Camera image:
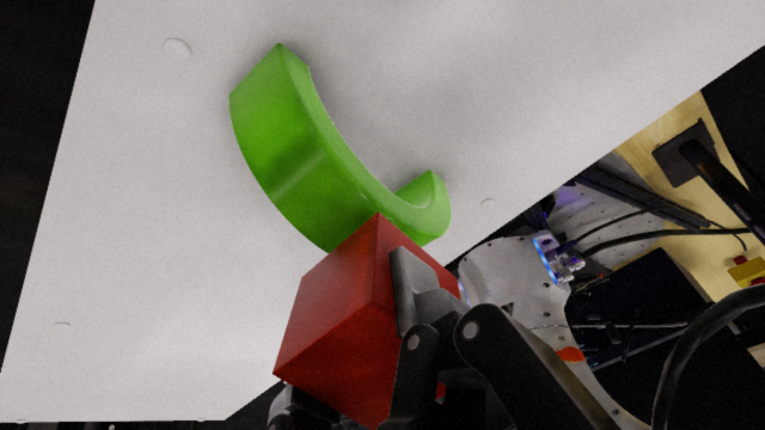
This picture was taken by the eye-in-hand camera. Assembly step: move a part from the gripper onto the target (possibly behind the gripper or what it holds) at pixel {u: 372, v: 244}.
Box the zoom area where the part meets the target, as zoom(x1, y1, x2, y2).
zoom(250, 120, 560, 430)
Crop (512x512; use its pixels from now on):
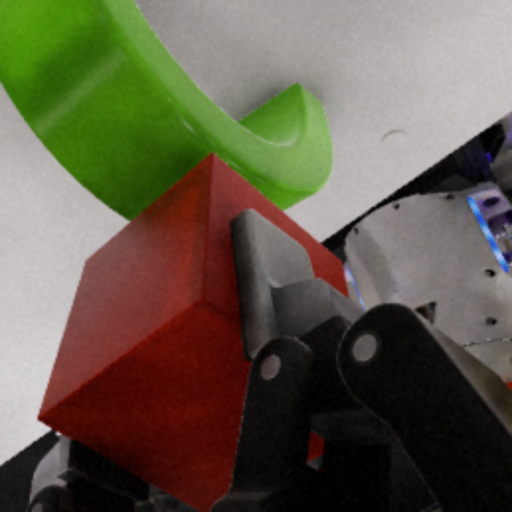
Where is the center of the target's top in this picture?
x=202, y=206
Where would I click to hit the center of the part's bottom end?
x=213, y=260
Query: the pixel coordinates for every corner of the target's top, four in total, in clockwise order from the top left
x=125, y=224, x=228, y=157, x=280, y=189, x=181, y=248
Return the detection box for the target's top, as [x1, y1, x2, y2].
[125, 157, 280, 248]
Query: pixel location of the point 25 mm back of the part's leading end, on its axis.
x=211, y=328
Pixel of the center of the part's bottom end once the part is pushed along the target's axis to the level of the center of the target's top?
x=203, y=202
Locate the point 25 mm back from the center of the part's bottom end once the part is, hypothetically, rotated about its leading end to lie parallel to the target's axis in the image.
x=229, y=346
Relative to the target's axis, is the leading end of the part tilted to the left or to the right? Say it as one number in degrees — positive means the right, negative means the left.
8.3
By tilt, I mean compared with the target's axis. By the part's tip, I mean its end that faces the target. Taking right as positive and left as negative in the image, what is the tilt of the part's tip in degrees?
8.3°
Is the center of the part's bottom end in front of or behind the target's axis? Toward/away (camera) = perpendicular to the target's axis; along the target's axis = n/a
in front
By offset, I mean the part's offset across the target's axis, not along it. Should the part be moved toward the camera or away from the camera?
away from the camera
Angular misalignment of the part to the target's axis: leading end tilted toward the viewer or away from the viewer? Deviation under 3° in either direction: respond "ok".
away
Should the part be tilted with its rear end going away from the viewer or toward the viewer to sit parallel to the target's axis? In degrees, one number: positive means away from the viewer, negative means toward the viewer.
20.9
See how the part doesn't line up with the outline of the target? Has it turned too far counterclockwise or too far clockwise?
counterclockwise
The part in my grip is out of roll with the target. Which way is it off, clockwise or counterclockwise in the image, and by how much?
Counterclockwise, by 3.8°.
